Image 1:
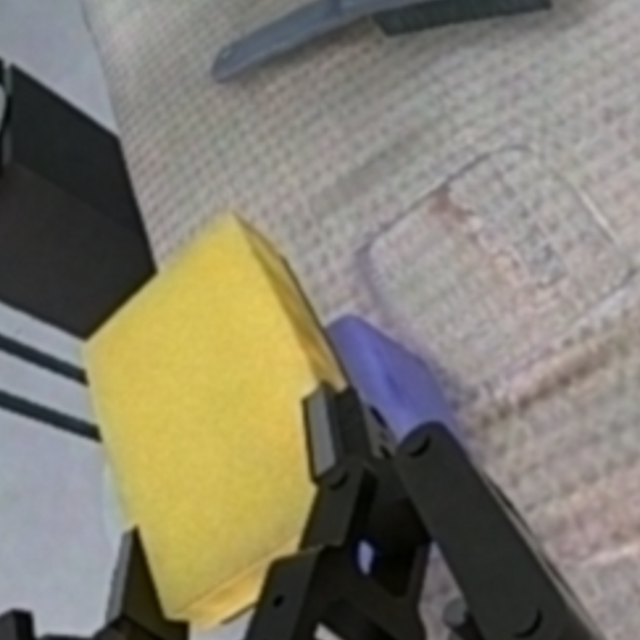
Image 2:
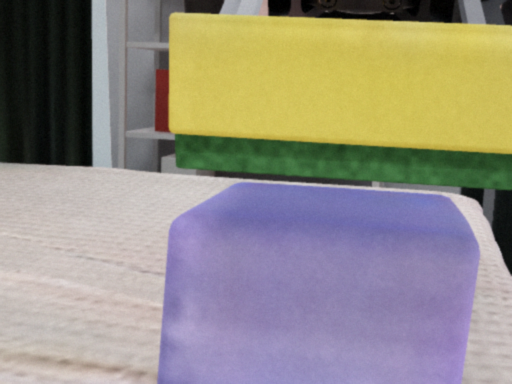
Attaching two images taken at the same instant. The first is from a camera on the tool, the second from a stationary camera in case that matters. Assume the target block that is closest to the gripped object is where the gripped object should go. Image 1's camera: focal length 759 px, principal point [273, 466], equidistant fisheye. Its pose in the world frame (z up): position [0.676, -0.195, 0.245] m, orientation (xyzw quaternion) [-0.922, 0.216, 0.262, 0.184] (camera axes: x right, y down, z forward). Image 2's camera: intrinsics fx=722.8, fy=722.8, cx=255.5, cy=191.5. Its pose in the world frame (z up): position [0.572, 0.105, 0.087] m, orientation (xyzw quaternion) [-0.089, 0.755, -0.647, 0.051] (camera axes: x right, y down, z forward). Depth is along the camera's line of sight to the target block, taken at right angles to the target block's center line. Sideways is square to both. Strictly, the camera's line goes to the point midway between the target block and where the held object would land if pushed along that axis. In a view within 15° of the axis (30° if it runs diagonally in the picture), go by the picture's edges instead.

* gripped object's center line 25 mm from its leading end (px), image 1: [201, 405]
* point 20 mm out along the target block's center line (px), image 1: [259, 433]
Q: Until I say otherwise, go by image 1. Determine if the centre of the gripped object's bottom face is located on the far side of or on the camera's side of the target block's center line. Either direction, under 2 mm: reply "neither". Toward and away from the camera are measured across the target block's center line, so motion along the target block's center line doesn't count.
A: far side
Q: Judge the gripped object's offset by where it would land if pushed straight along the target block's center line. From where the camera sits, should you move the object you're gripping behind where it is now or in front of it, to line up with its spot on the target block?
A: In front
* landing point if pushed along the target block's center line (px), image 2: [345, 207]
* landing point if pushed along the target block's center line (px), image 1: [283, 443]
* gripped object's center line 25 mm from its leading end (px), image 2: [355, 51]
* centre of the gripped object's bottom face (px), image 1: [256, 430]
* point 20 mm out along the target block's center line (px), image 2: [337, 128]
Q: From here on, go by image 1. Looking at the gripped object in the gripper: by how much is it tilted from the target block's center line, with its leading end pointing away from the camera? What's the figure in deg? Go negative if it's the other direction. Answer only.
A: -1.5
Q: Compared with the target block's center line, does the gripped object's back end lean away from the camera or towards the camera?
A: away
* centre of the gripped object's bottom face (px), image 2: [348, 150]
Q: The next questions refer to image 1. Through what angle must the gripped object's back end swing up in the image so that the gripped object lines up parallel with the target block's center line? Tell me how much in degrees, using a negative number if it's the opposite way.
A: -0.3
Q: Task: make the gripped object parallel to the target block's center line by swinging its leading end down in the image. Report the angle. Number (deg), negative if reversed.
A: -0.3
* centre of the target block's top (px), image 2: [333, 203]
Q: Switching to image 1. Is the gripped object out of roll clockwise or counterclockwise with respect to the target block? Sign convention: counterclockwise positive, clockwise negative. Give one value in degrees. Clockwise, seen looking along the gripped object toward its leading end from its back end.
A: 2.7
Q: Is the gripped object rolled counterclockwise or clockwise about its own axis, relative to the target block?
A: counterclockwise
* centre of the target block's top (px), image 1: [297, 450]
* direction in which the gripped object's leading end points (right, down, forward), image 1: [0.58, 0.24, 0.78]
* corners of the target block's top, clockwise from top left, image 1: [189, 419], [347, 307], [433, 490], [245, 597]
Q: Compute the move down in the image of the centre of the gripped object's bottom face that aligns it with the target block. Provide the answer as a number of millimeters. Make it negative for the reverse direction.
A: 0
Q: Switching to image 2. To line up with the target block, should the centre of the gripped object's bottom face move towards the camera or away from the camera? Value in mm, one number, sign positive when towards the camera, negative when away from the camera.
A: -5
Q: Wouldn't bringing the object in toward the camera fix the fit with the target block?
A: No
